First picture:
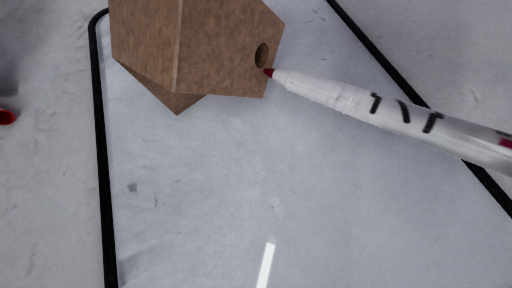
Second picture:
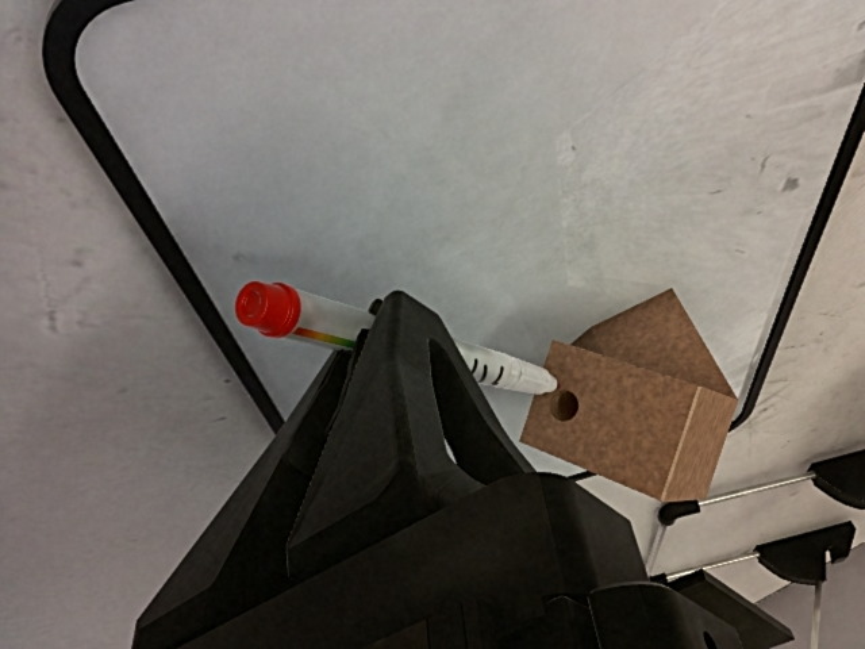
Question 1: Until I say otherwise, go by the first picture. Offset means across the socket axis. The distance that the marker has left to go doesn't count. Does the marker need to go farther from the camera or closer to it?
Closer to the camera, by 3.1 mm.
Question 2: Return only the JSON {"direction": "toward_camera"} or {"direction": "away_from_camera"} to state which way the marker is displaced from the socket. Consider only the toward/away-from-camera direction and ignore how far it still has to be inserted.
{"direction": "away_from_camera"}
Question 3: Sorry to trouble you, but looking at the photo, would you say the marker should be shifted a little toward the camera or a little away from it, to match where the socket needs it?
toward
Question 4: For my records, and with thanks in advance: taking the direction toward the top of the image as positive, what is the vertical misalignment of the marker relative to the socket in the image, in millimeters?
-5.3 mm
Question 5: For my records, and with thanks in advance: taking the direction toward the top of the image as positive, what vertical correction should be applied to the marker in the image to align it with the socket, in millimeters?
+5.3 mm
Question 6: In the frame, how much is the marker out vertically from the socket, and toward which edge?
5.3 mm, toward the bottom edge
